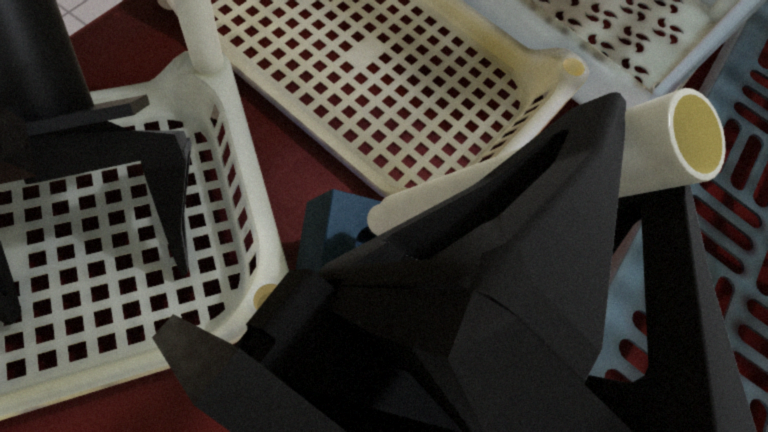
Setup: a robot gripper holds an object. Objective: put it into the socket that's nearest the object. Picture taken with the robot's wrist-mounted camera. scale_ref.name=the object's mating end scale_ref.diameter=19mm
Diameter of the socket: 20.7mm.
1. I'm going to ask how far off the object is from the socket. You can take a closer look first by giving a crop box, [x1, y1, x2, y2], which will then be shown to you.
[250, 100, 430, 280]
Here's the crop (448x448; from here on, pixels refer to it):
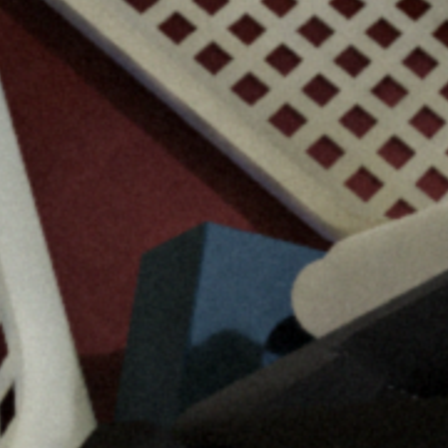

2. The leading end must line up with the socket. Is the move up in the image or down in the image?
Down

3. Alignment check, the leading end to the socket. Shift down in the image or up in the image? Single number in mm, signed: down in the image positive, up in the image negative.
11

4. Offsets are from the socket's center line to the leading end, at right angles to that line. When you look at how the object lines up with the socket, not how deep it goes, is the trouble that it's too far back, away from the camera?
No

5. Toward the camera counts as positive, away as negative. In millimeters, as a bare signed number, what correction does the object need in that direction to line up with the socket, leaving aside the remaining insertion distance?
-7
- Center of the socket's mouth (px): x=308, y=362
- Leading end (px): x=327, y=299
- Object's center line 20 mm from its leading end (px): x=382, y=284
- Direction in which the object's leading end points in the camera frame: [-0.47, 0.13, 0.87]
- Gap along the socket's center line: 28 mm
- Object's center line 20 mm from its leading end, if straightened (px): x=381, y=284
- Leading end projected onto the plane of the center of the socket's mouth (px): x=266, y=317
